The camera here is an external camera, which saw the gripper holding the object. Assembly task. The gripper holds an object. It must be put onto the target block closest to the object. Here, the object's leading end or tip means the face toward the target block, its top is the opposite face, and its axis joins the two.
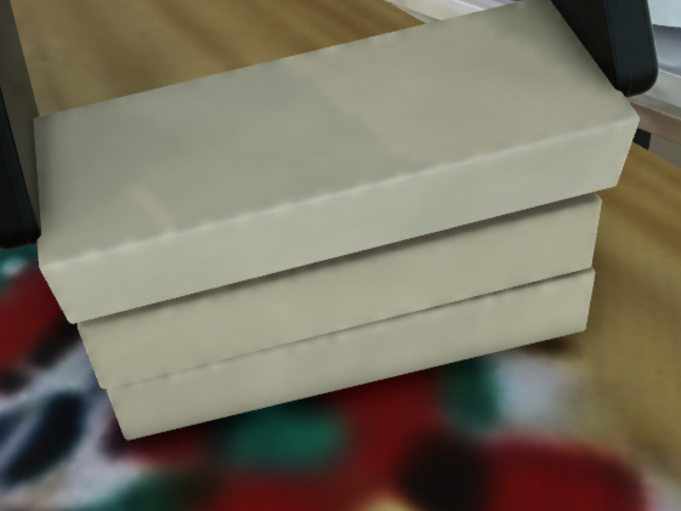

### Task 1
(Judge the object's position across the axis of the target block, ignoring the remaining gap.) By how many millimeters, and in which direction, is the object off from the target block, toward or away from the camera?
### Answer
2.4 mm toward the camera

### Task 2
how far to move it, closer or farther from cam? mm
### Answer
farther, 2.4 mm

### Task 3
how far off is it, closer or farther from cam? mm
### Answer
closer, 2.4 mm

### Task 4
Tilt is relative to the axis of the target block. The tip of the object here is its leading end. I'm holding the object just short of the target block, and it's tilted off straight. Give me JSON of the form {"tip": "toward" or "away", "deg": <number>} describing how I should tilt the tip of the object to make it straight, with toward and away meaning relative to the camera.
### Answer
{"tip": "toward", "deg": 12}

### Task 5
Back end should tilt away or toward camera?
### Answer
away
